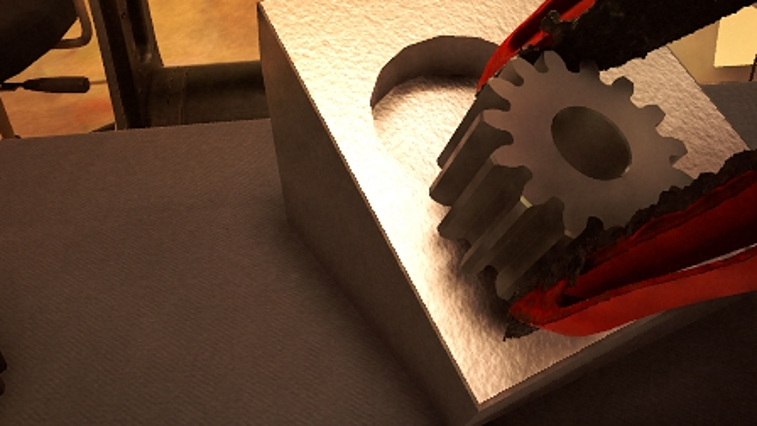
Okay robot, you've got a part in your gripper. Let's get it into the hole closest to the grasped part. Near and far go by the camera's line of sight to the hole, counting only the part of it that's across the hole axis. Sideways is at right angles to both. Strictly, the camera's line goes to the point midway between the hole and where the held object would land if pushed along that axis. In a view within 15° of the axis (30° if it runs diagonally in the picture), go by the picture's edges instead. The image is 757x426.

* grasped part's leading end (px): (526, 213)
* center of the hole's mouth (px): (468, 111)
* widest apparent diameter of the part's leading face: 212 px
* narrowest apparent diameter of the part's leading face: 156 px
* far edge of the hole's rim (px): (502, 45)
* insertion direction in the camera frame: [-0.13, 0.49, 0.86]
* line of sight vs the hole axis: 37.1 degrees
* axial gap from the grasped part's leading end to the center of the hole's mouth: 9 mm
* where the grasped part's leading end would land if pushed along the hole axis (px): (515, 231)
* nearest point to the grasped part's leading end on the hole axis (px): (476, 89)
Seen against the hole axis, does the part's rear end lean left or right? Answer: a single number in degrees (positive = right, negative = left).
8.4
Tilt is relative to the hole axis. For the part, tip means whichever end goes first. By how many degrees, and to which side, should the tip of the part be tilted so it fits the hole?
8.4° to the right
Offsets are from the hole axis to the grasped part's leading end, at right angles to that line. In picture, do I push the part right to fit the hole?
No
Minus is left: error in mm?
21 mm
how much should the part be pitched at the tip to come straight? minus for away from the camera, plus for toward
-8.5°
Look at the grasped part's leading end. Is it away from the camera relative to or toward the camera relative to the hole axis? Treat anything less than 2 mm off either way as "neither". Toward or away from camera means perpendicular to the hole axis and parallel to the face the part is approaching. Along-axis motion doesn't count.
toward
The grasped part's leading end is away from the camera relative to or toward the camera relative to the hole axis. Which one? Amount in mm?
toward, 24 mm
